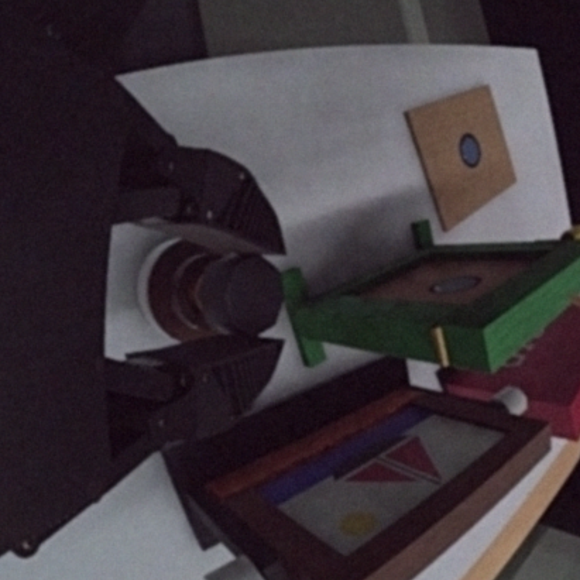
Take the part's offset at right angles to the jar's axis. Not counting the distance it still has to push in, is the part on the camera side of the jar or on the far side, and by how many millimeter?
On the camera side, 3 mm.

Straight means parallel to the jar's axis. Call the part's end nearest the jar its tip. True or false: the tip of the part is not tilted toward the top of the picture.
True

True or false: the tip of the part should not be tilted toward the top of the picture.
False

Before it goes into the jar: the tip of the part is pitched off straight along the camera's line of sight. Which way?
Toward the lens

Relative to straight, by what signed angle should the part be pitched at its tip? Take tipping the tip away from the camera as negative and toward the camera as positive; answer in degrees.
-16°

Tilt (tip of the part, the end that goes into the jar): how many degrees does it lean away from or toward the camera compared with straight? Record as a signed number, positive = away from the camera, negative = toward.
-16°
